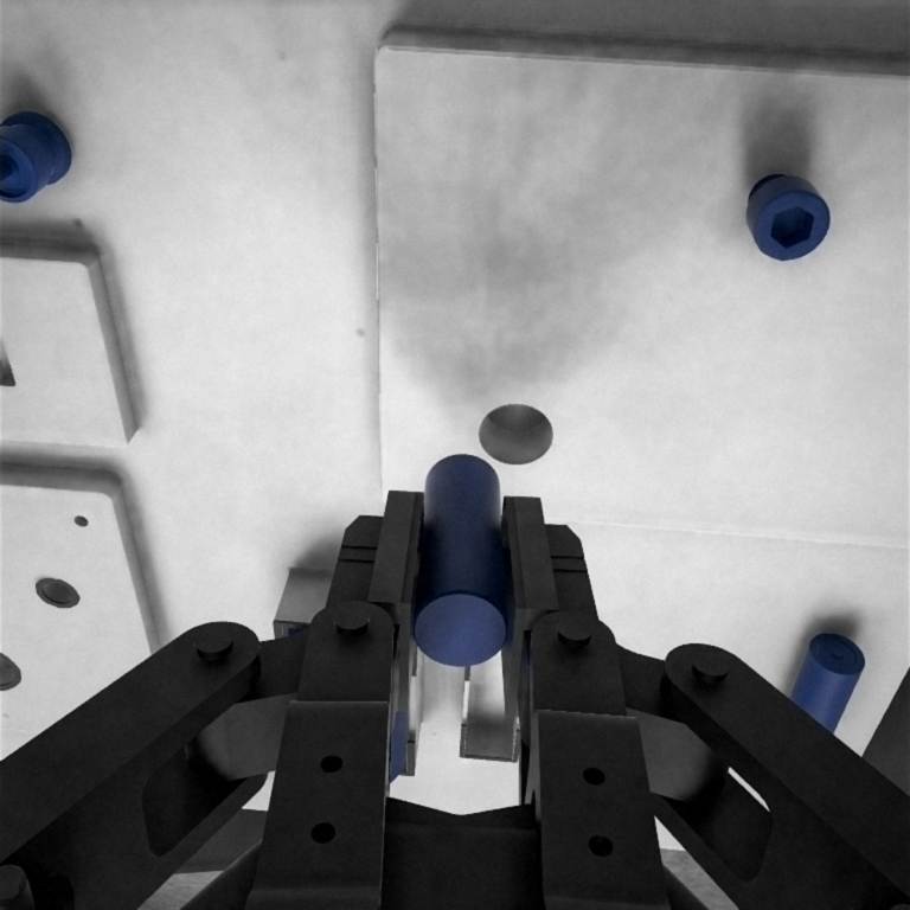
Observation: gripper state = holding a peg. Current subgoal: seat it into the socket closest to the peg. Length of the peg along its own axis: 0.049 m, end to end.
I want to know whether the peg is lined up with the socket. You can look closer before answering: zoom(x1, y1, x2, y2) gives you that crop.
zoom(270, 330, 650, 710)
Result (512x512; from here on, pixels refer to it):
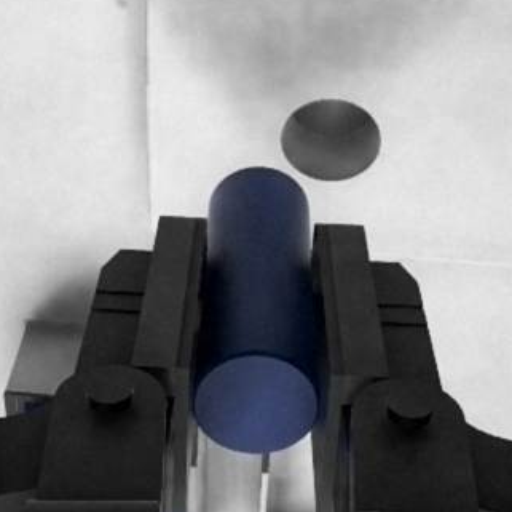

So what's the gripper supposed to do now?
Swing the peg's back end 3 deg left and 9 deg away from the camera, pivoting on its leading end. Shift the peg 11.0 mm right and 2.9 mm toward the camera. Then guide it straight in.
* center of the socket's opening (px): (330, 141)
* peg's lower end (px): (258, 210)
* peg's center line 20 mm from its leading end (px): (257, 278)
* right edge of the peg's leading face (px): (309, 212)
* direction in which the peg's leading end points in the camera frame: [0.01, -0.46, 0.89]
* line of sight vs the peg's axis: 30 deg
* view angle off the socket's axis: 35 deg

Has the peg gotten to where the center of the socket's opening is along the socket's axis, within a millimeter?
no
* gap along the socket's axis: 16.4 mm
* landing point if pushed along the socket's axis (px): (265, 150)
